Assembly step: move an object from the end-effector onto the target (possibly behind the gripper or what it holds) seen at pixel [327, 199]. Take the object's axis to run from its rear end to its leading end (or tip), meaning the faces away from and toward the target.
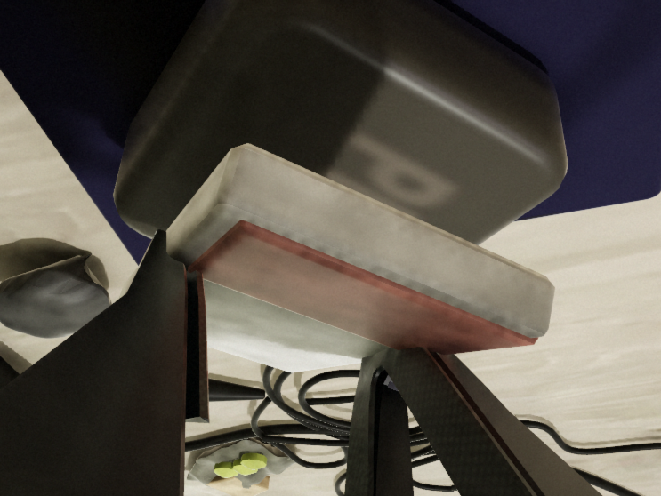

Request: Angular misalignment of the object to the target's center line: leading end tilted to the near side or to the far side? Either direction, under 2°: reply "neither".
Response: near side

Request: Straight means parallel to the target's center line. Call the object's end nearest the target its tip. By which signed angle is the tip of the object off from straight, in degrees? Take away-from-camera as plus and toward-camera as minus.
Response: -17°

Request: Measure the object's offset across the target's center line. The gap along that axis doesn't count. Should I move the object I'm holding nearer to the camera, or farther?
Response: I should move it farther.

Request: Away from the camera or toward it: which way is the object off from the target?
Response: toward

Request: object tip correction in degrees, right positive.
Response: -9

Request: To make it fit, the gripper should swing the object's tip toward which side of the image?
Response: Left
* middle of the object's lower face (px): (296, 277)
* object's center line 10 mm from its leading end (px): (282, 329)
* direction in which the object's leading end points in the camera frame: [0.24, -0.92, 0.30]
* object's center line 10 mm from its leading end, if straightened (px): (291, 325)
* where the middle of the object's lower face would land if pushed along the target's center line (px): (314, 126)
